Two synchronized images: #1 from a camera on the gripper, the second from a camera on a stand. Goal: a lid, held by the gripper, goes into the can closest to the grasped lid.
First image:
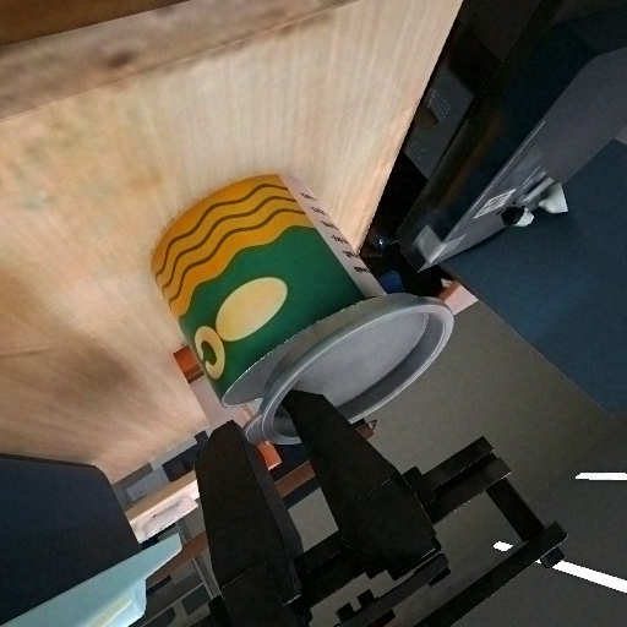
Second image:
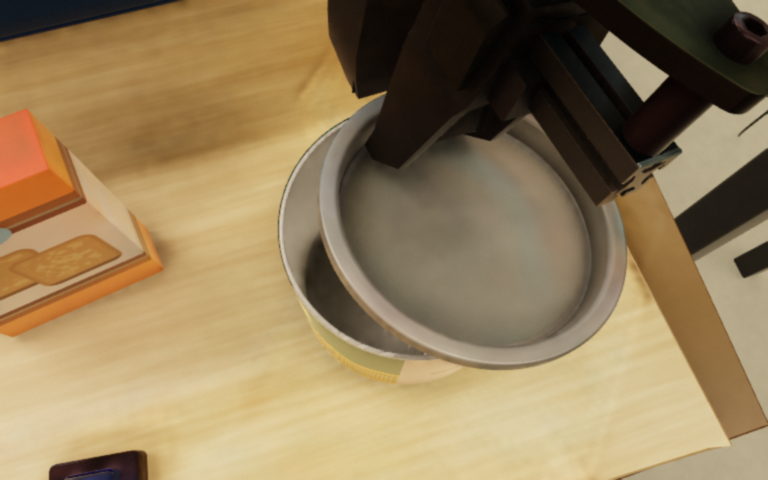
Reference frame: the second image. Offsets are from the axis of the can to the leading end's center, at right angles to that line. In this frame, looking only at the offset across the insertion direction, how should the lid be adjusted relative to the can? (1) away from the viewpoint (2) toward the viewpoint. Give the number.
1
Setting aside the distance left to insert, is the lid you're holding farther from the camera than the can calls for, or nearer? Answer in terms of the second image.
Nearer
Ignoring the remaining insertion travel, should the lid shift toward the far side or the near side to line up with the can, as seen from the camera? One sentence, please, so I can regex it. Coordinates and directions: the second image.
It should shift toward the far side.
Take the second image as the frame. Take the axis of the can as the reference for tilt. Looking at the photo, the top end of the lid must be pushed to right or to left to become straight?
left
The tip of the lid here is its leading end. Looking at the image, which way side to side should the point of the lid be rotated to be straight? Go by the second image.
Right
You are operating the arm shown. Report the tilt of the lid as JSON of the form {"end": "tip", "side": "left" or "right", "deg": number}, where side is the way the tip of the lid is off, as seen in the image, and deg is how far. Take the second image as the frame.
{"end": "tip", "side": "left", "deg": 9}
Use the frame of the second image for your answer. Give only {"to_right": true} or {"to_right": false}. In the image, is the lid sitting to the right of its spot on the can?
{"to_right": true}
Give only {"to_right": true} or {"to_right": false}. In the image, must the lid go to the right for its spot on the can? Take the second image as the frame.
{"to_right": false}
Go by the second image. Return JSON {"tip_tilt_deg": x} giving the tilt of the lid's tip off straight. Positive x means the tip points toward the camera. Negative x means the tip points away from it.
{"tip_tilt_deg": 12}
